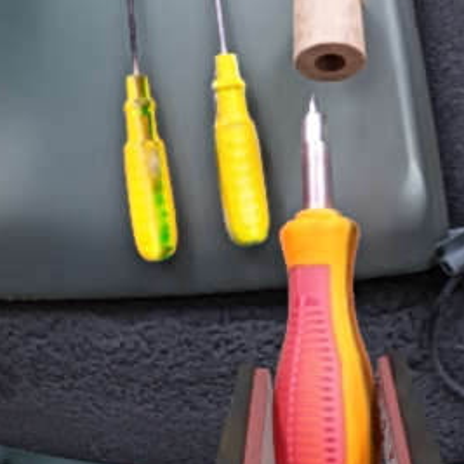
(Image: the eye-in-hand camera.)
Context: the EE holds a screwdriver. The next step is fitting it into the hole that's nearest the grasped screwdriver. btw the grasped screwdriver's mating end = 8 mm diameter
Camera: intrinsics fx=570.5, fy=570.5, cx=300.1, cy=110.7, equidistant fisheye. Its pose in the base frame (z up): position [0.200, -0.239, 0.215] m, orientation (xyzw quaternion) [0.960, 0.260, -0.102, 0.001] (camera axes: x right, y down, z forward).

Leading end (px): x=312, y=93
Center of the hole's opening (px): x=330, y=63
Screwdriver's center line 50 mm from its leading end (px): x=321, y=274
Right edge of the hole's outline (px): x=346, y=62
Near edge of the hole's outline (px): x=329, y=53
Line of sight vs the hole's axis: 56°
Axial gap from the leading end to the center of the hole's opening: 12 mm
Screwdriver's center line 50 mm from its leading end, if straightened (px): x=317, y=273
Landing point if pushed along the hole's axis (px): x=311, y=57
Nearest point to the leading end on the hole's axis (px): x=331, y=99

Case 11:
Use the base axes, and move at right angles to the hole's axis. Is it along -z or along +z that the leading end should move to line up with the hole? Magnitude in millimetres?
-z, 4 mm

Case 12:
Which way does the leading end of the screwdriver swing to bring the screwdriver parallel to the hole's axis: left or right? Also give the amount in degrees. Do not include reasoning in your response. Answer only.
Right, 1°

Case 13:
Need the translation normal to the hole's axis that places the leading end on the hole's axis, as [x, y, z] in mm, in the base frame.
[4.7, 1.2, -3.9]

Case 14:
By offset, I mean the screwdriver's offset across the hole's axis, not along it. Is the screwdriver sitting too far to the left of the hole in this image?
Yes

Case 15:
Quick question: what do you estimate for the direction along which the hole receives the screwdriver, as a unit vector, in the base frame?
[-0.54, 0.72, -0.44]

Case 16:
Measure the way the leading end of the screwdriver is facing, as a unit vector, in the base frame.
[-0.56, 0.72, -0.41]

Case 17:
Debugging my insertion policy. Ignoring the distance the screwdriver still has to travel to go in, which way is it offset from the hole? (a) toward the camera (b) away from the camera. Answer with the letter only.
a

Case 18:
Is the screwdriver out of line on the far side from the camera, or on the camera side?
On the camera side, 3 mm.
